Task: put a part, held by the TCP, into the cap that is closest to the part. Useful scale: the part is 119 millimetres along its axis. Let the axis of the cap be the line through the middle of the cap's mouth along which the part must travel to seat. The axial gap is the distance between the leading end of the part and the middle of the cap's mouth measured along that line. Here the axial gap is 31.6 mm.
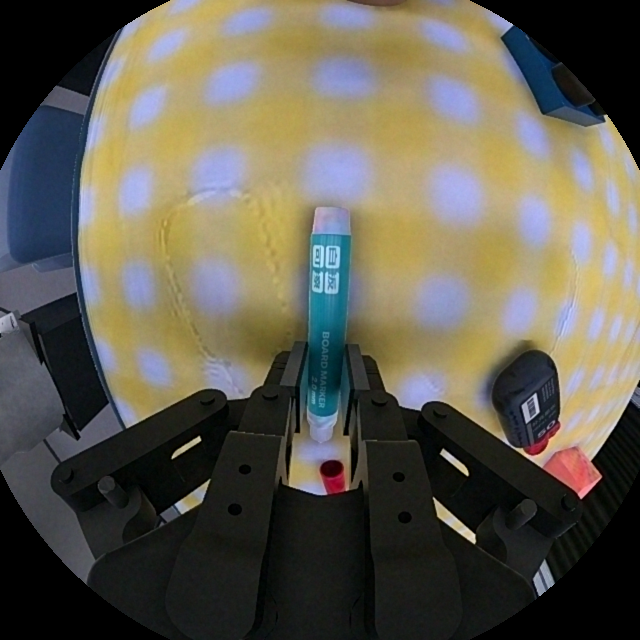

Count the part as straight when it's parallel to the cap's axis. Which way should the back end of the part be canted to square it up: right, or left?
It should be canted left.

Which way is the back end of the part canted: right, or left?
It's canted right.

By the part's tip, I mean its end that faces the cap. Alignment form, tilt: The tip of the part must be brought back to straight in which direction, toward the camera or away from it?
The tip must be brought back 2° toward the camera.

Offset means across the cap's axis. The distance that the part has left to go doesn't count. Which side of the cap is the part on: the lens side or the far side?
the lens side

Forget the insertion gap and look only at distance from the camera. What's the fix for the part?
Move it away from the camera.
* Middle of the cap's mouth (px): x=331, y=468
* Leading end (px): x=320, y=441
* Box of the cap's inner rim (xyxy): [321, 460, 341, 476]
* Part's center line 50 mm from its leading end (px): x=324, y=369
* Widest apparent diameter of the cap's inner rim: 21 px
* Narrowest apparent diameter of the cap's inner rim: 16 px
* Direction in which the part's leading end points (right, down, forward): [-0.04, 0.94, 0.34]
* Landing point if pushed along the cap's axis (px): x=327, y=471
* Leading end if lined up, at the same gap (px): x=324, y=438
